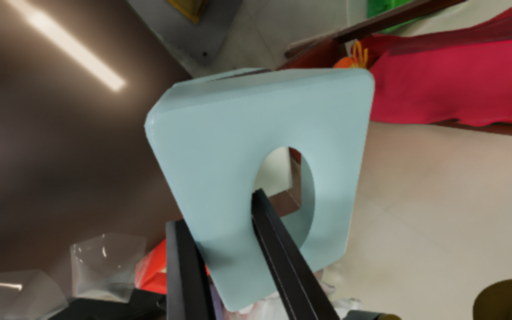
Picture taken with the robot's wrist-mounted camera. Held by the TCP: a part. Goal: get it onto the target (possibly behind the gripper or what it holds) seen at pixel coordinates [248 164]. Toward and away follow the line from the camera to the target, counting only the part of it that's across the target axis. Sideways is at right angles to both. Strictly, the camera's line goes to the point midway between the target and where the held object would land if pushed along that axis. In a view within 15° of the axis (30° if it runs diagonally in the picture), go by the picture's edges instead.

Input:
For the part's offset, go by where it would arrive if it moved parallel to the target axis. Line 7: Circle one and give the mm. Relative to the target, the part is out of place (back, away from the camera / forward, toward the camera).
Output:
Back, away from the camera, 4.6 mm

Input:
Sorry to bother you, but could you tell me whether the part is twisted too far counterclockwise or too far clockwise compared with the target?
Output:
Clockwise
